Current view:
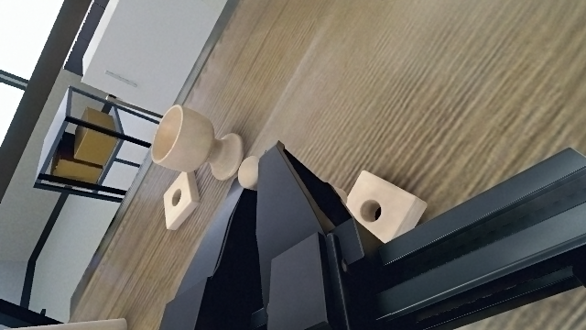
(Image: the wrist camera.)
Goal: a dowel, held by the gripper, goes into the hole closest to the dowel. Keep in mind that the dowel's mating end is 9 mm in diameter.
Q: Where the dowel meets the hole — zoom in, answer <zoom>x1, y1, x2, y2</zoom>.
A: <zoom>310, 140, 410, 240</zoom>
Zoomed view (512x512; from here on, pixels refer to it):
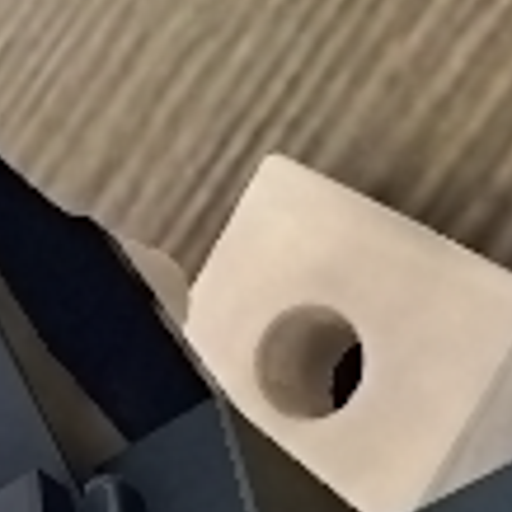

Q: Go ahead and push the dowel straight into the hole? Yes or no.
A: No. Tilt the dowel's rear end 4° to the far side, pivoting on its leading end. Shift the dowel 4 mm to the near side. Then slide it straight in.
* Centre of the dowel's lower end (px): (140,304)
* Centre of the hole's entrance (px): (306,360)
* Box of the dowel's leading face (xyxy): [91, 249, 191, 361]
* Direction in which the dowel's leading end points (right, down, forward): [0.61, 0.25, 0.75]

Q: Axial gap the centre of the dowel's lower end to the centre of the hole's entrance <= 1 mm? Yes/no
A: No
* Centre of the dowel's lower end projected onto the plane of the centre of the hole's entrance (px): (264,350)
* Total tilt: 4°
